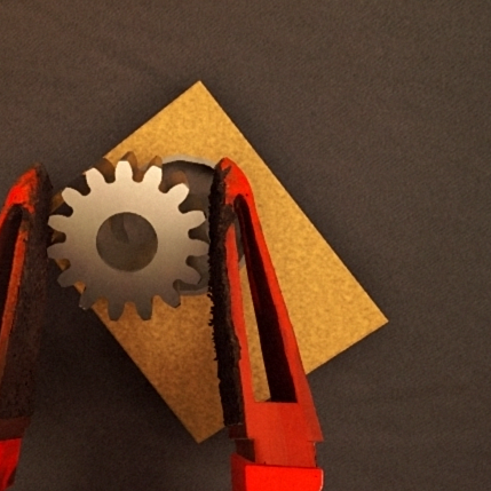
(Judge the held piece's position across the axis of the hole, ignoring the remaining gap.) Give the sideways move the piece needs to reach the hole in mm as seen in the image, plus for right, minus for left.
+14.5 mm

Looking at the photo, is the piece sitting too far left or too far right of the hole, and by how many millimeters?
Too far left, 14.5 mm

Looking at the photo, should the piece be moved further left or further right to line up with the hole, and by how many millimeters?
Further right, 14.5 mm

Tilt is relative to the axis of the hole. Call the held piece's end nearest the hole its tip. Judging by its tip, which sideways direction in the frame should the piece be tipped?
Right

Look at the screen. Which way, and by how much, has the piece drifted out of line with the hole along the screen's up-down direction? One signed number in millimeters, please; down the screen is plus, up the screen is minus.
-4.2 mm
